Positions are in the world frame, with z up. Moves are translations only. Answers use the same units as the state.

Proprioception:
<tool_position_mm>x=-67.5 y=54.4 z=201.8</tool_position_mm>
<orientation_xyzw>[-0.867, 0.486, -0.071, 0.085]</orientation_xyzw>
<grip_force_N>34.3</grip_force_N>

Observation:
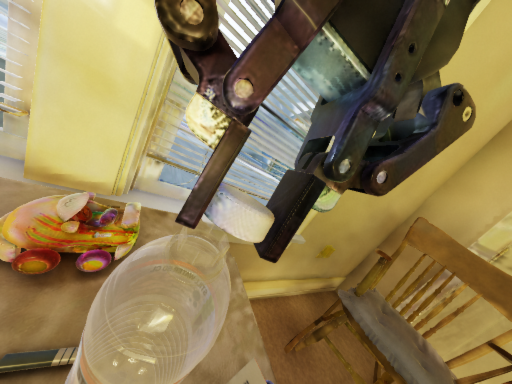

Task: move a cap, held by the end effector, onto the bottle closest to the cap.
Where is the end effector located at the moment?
x=-67.5 y=54.4 z=201.8

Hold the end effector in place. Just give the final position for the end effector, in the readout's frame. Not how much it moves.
x=-67.5 y=54.4 z=201.8
